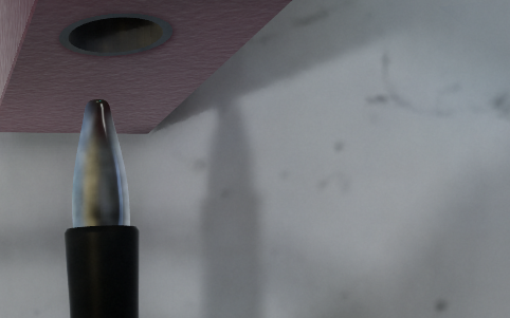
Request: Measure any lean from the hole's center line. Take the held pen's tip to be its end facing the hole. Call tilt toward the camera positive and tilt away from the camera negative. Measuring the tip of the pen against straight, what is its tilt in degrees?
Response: +4°

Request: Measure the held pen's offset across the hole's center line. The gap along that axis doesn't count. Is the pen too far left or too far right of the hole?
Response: left

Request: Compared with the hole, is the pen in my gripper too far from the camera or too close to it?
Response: It's too far from the camera.
